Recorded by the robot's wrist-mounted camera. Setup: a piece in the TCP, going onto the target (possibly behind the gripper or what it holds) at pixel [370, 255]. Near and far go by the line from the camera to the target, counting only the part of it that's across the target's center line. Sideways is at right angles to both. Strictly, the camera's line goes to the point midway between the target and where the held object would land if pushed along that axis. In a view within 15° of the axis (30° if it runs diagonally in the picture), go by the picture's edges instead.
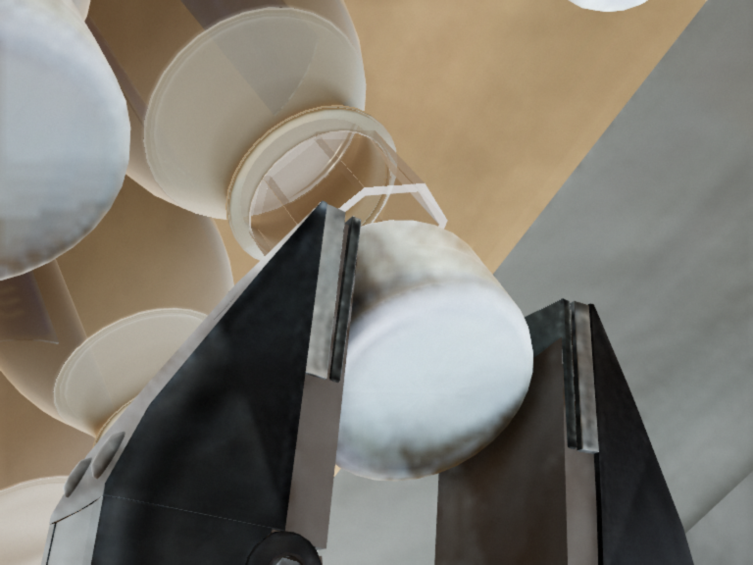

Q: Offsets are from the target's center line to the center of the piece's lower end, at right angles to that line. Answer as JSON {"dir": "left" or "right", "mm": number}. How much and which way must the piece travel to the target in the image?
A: {"dir": "right", "mm": 4.0}
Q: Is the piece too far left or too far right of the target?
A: left
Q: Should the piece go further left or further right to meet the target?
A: right
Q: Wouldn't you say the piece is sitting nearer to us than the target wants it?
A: No
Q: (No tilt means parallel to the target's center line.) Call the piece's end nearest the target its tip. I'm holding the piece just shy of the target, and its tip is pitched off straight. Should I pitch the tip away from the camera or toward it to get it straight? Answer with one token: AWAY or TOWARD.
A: TOWARD
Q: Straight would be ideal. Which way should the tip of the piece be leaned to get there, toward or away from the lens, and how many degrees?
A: Toward the lens, 21°
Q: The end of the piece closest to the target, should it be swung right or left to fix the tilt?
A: It should be swung left.
